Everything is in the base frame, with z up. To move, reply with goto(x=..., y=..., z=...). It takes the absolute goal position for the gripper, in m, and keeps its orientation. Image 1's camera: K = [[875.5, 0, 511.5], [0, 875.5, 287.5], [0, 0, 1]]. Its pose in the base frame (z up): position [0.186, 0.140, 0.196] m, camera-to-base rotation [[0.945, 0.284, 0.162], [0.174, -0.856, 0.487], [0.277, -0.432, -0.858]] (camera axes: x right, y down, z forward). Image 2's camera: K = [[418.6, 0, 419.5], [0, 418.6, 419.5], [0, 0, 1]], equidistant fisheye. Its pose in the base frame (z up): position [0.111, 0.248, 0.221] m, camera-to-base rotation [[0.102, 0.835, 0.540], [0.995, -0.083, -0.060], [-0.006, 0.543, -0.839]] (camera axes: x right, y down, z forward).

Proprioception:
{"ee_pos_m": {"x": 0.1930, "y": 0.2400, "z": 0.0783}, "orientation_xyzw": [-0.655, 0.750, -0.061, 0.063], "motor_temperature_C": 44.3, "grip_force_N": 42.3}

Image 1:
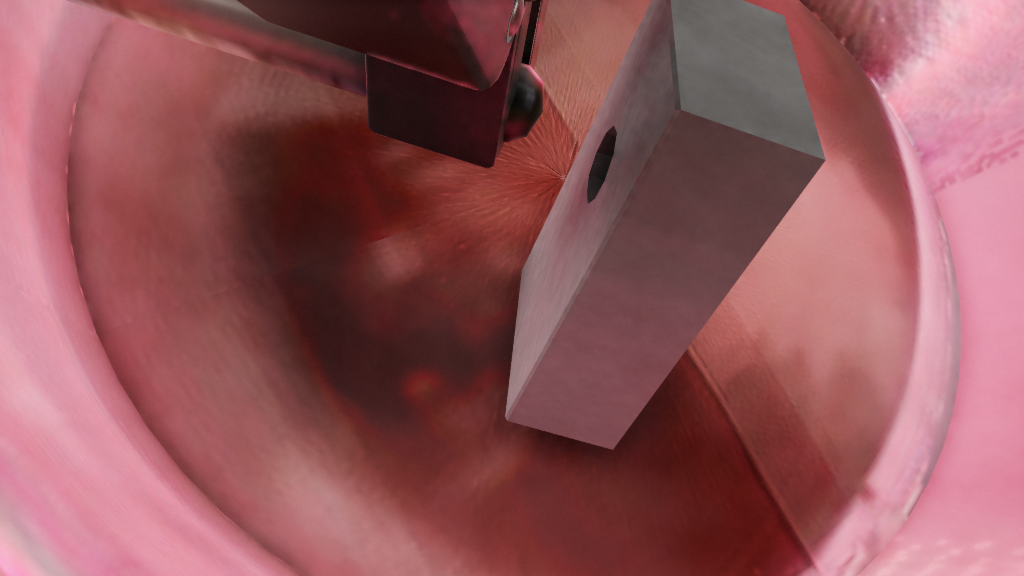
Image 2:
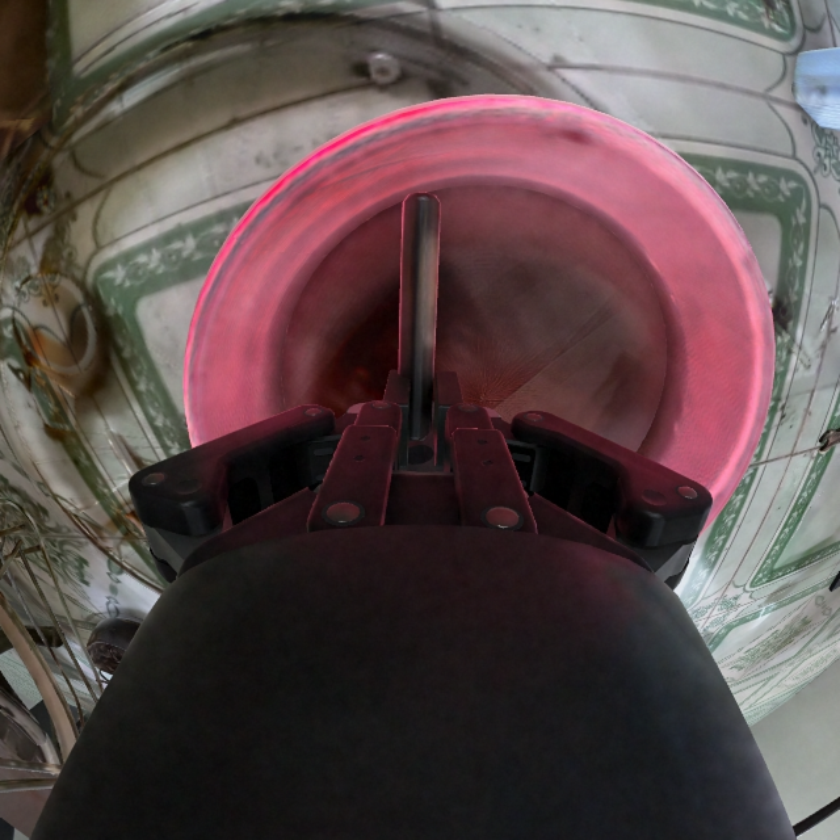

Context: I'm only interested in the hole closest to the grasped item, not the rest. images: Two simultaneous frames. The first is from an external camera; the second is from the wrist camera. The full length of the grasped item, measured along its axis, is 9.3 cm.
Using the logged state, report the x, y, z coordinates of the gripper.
{"x": 0.1930, "y": 0.2400, "z": 0.0783}
